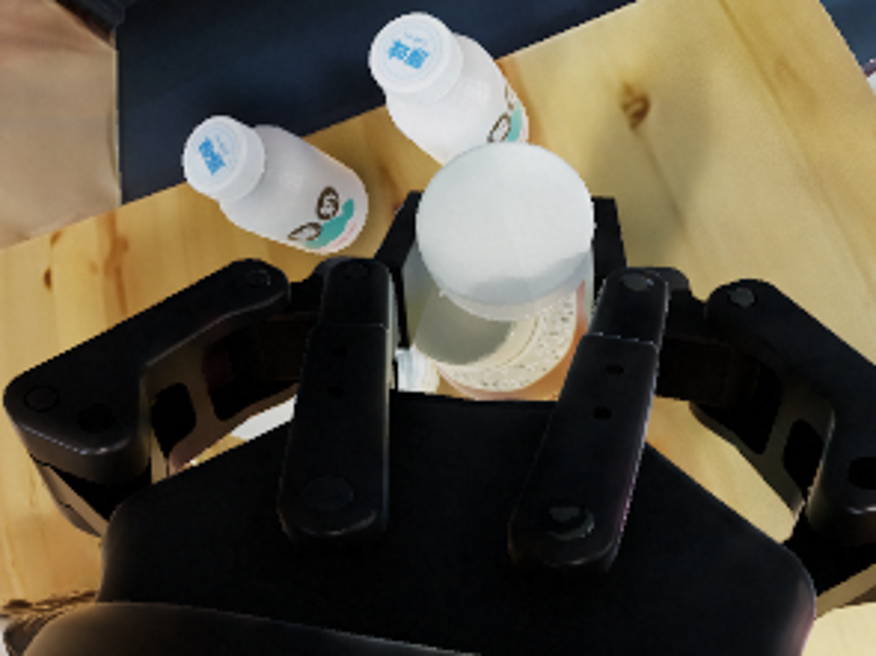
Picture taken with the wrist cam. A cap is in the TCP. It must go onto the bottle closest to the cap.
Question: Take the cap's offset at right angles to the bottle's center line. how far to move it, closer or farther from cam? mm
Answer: farther, 9 mm
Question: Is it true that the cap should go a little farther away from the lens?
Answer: Yes
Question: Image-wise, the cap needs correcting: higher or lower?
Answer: Lower
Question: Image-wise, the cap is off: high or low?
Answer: High
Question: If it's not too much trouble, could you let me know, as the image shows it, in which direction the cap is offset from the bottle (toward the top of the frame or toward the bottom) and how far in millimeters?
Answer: Toward the top of the frame, 19 mm
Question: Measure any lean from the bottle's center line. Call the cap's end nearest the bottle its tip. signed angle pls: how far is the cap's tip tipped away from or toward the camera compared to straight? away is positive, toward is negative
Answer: +5°
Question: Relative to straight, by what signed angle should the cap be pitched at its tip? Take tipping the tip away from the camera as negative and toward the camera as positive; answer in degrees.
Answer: +5°
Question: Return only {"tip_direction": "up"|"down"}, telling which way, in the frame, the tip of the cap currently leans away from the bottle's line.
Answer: {"tip_direction": "down"}
